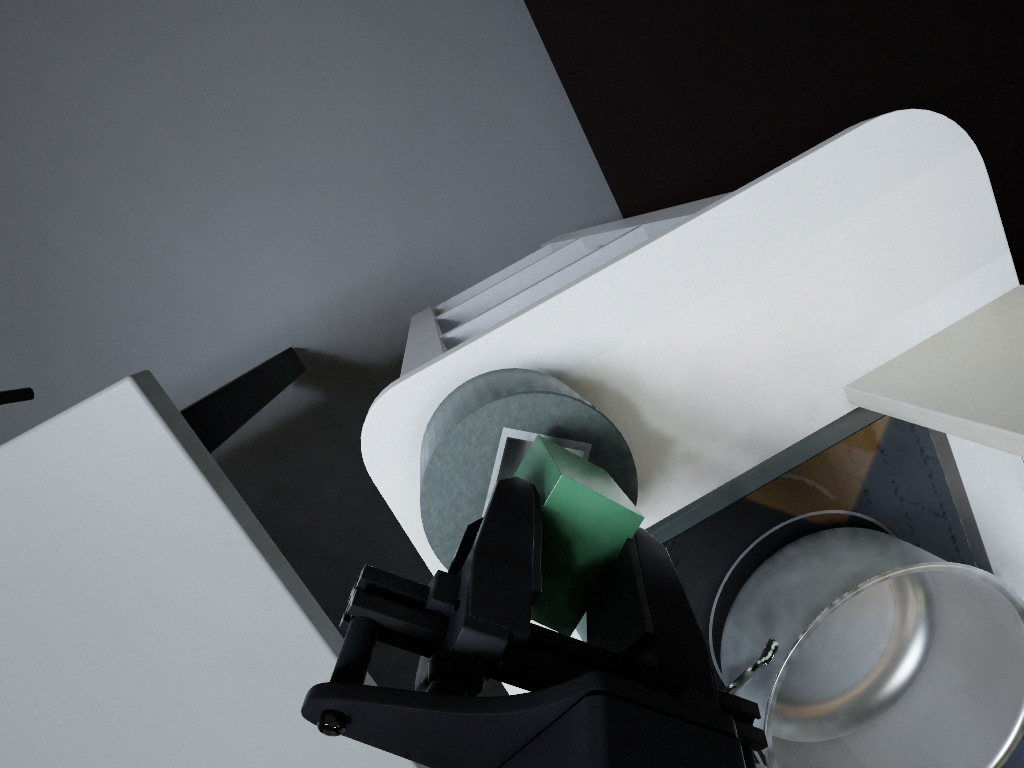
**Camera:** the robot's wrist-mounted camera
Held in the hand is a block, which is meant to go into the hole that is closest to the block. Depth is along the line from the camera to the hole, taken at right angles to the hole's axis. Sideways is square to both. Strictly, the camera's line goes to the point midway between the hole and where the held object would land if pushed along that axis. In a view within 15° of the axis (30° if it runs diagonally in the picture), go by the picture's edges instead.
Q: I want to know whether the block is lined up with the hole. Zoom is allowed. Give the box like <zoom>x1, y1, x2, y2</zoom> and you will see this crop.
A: <zoom>430, 360, 680, 610</zoom>
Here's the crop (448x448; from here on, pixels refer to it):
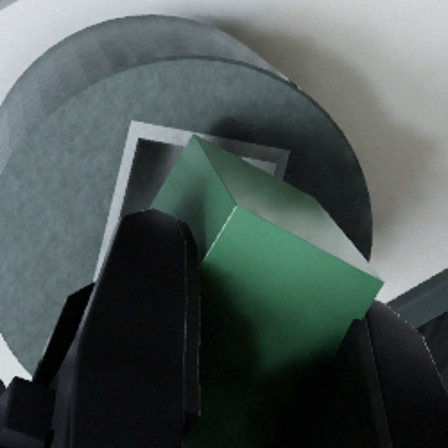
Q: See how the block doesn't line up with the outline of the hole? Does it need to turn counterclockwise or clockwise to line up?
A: counterclockwise
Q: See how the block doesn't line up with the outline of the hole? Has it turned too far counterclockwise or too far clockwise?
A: clockwise
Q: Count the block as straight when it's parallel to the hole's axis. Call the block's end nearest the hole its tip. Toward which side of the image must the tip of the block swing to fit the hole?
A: Left
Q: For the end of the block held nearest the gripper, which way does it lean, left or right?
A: left
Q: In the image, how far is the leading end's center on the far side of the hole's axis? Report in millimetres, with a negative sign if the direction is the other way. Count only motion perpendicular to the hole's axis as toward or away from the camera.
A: -2
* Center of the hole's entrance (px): (183, 250)
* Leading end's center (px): (200, 256)
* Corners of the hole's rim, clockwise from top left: (138, 137), (276, 163), (226, 356), (90, 336)
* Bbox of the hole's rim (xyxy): [90, 137, 276, 356]
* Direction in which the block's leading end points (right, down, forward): [-0.12, -0.20, 0.97]
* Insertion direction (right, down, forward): [-0.15, -0.19, 0.97]
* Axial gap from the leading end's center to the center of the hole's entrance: 10 mm
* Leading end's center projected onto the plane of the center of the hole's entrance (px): (189, 235)
